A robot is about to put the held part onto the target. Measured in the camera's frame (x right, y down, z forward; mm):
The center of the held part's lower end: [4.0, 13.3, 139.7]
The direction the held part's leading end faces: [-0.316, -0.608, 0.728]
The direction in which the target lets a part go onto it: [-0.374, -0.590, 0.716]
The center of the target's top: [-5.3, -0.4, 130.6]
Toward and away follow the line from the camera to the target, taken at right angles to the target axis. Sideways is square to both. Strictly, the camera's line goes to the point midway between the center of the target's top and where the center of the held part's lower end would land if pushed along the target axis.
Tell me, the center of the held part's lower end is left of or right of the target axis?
right
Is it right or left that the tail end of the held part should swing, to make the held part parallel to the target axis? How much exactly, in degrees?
right, 3 degrees
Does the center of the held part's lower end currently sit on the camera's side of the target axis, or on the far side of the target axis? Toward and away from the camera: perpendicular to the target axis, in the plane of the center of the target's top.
far side
